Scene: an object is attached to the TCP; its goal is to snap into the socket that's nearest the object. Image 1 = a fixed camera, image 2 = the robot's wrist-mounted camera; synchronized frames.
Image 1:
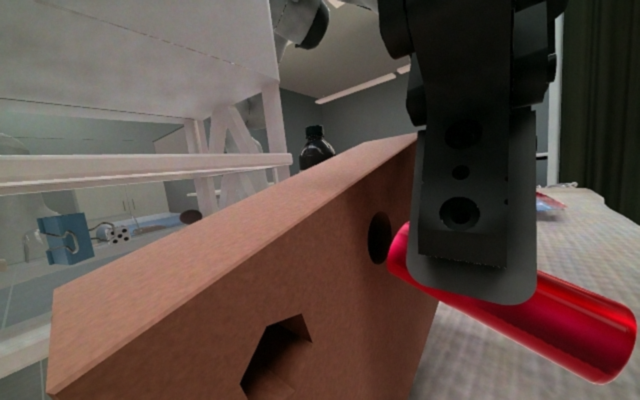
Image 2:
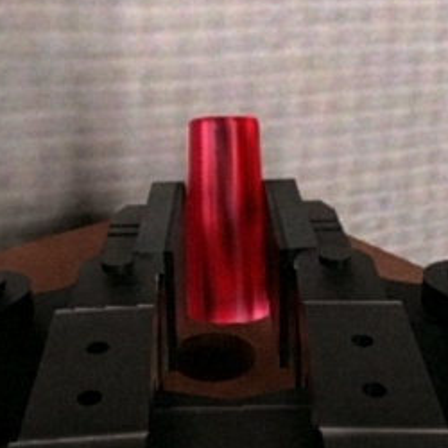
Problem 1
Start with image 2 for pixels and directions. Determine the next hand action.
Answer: Tilt the object's tail end 18° toward the viewer, pivoting on its leading end. Shift the object 0.0031 m to the left and 0.0022 m toward the viewer. Then guide it straight in.
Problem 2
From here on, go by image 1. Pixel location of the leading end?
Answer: [401, 246]
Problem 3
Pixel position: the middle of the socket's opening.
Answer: [380, 237]
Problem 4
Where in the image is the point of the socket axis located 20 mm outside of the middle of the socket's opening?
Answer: [447, 245]
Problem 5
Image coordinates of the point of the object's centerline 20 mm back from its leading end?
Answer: [478, 282]
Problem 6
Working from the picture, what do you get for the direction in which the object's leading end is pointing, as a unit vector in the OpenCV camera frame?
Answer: [-0.69, -0.30, 0.66]
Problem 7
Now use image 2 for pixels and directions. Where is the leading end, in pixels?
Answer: [228, 313]
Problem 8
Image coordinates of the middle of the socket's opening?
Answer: [213, 355]
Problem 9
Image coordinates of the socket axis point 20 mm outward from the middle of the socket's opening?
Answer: [213, 268]
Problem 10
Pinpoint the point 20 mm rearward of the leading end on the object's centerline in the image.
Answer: [225, 217]
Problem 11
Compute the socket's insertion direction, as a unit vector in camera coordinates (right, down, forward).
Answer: [0.00, 0.97, 0.25]
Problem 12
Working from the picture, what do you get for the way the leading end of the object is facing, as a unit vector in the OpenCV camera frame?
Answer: [0.03, 1.00, -0.06]
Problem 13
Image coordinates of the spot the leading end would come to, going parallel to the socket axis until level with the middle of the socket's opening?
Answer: [228, 350]
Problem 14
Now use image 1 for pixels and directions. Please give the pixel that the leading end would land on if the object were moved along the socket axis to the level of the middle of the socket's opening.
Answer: [375, 242]
